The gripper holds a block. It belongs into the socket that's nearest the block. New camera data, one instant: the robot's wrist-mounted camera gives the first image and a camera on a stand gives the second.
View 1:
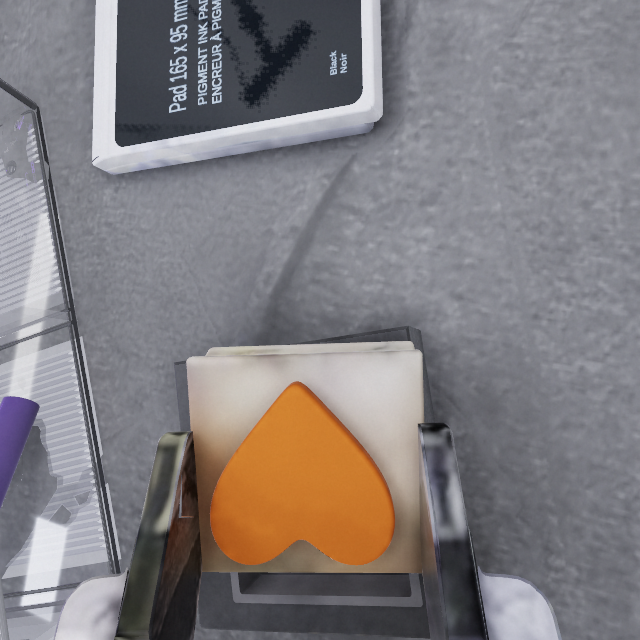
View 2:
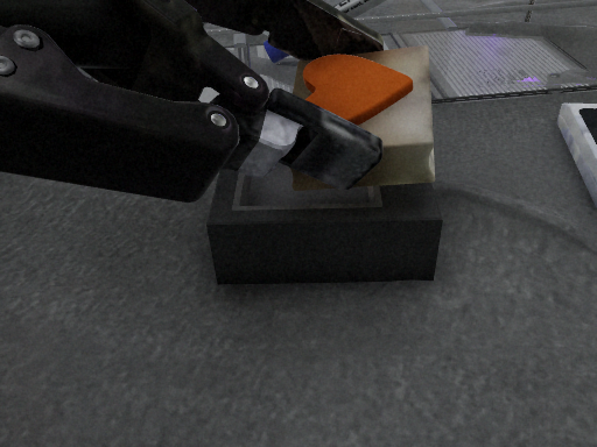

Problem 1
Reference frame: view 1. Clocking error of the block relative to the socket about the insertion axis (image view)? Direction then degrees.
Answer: CW 7 deg
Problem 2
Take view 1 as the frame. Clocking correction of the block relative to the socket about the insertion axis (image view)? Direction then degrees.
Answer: CCW 7 deg
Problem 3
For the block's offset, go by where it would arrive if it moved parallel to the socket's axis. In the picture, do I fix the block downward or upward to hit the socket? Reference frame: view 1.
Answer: Fix it downward in the picture.
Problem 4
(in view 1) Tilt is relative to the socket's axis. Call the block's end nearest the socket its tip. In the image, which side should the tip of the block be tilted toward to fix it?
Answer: Right
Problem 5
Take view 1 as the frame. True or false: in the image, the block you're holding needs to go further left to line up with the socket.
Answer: True
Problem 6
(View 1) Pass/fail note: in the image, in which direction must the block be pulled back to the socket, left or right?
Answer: Left
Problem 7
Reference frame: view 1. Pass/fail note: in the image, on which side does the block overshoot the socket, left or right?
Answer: Right
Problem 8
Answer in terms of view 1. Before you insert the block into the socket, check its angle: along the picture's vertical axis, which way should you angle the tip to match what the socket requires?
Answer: Down
